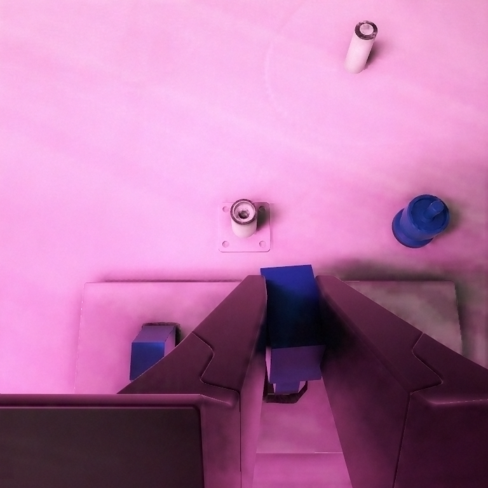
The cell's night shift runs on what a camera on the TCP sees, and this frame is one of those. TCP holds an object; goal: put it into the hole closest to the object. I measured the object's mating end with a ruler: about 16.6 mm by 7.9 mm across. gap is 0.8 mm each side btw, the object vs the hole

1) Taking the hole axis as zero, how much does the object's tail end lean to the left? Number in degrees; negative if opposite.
0

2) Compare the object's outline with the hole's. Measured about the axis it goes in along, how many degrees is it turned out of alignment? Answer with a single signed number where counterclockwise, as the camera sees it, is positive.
+5 degrees

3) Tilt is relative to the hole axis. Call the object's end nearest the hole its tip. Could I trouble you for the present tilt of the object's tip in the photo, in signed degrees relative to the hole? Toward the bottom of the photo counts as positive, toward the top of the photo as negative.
+27°
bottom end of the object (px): (285, 363)
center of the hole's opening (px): (283, 362)
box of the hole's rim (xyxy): [266, 331, 300, 394]
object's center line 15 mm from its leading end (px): (289, 332)
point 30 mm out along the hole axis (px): (292, 360)
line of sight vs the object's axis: 28°
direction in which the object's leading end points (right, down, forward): [0.01, 0.67, 0.74]

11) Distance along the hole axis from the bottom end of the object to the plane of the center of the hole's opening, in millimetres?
Can't tell exactly when looking along the axis: probably 9 to 24 mm. A side view would settle it.
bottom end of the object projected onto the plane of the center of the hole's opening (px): (280, 364)
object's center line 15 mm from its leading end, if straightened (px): (290, 361)
